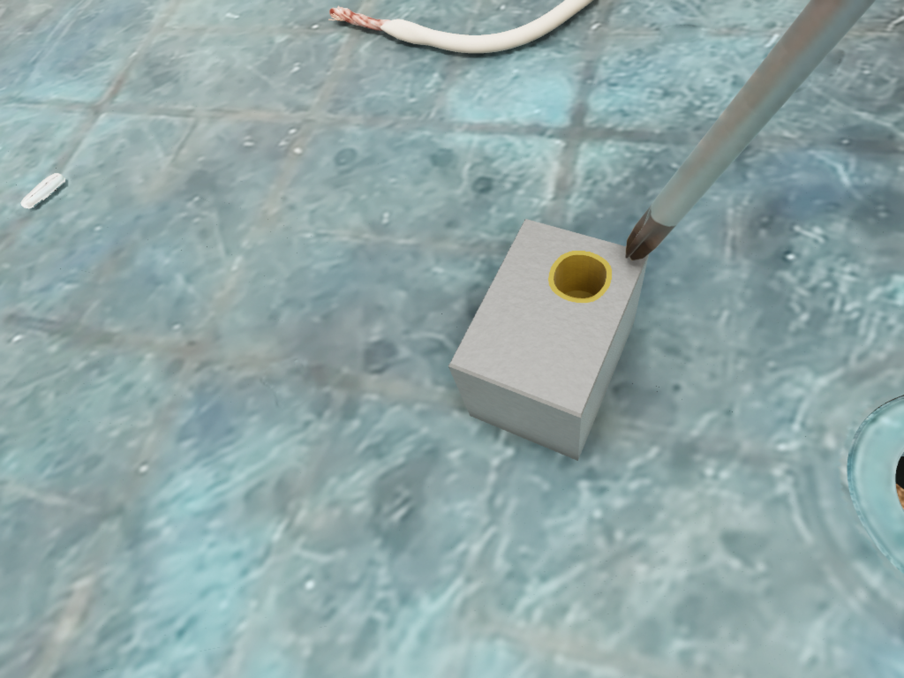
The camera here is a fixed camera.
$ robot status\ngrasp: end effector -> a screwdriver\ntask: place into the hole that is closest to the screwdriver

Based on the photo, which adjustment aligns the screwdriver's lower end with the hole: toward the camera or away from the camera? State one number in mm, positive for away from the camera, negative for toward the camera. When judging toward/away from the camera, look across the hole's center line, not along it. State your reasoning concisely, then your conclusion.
Bottom at (629, 256), hole at (580, 276)
Gap along the axis ≈ 1.7 mm
Pushed straight in, it lands at (628, 261)
Its miss has a component of 18.0 px away from the camera
Scale that way ≈ 4.21 px/mm
Offset = 18.0 / 4.21 = 4.3 mm
=> -4.3
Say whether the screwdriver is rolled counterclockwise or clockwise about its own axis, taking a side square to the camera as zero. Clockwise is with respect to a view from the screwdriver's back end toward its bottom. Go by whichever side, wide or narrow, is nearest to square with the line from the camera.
counterclockwise
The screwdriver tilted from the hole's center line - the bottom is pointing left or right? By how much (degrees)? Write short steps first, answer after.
Bottom at (629, 256)
30 mm back along its center line: (724, 141)
If it were straight, that would be at (648, 142)
The difference has a component of 78.9 px right
At about 7.02 px/mm, that's 78.9 / 7.02 = 11.2 mm
Its back end leans asin(11.2 / 30) = 22° that way, so its bottom points left
=> 22 degrees left
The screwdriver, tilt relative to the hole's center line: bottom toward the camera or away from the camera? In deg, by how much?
5 degrees toward
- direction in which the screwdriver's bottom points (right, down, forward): [-0.22, 0.46, 0.86]
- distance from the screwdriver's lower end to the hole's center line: 10.0 mm
